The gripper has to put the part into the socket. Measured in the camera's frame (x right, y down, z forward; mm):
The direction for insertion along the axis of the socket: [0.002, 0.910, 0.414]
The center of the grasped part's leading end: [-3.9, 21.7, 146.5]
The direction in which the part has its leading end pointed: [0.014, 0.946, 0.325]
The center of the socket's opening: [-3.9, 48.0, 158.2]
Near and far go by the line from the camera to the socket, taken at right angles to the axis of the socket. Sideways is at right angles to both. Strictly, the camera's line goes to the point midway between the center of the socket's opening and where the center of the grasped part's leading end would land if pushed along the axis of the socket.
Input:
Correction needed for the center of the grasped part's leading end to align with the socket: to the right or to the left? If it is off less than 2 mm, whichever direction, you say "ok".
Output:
ok
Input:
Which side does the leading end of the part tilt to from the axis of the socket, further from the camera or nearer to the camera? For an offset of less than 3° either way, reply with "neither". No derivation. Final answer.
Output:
nearer
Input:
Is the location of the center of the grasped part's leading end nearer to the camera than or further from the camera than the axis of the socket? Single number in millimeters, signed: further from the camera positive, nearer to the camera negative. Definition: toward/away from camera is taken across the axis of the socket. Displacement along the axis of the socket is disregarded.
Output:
+0.2
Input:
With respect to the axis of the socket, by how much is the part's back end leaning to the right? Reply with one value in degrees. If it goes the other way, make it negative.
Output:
-1
